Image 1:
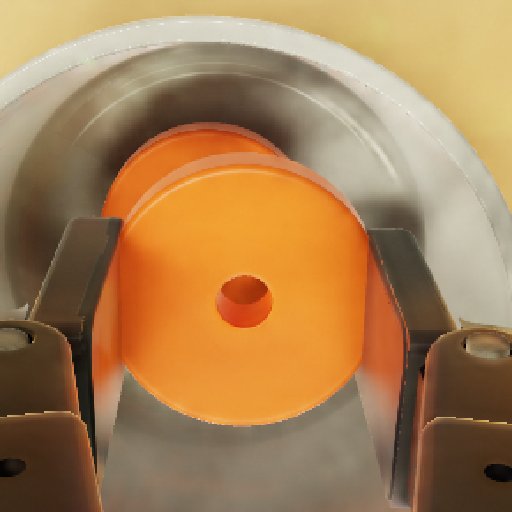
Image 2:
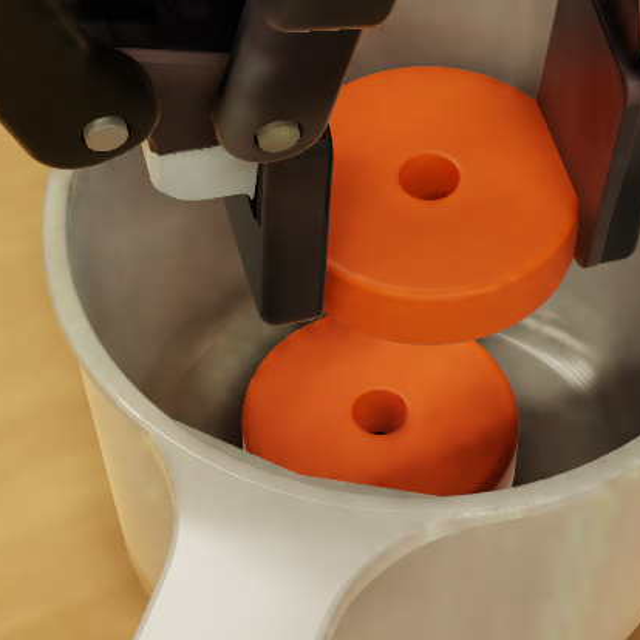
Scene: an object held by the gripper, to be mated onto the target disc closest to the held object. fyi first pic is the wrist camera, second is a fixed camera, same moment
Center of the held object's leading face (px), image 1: [244, 279]
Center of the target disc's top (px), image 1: [208, 238]
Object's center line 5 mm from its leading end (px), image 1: [244, 290]
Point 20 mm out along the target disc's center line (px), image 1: [204, 272]
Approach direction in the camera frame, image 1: [-0.07, -0.31, 0.95]
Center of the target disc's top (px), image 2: [380, 415]
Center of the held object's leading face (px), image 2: [426, 229]
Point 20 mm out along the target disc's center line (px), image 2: [383, 322]
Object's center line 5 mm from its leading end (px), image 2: [427, 203]
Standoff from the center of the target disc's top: 33.0 mm
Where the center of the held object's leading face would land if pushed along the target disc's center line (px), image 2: [418, 388]
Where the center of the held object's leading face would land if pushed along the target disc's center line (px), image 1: [245, 223]
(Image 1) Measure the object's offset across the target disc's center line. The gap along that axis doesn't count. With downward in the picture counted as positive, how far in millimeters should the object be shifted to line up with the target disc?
+2.6 mm
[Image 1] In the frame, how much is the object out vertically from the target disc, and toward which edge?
2.6 mm, toward the top edge
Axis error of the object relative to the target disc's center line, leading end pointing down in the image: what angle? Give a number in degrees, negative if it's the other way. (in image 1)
-1
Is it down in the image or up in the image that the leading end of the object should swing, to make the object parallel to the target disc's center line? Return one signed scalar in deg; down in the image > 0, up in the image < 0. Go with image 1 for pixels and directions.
1
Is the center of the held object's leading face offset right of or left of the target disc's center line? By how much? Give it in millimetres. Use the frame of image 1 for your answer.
6.2 mm right
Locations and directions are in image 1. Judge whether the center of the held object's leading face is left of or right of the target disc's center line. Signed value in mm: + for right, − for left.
6.2
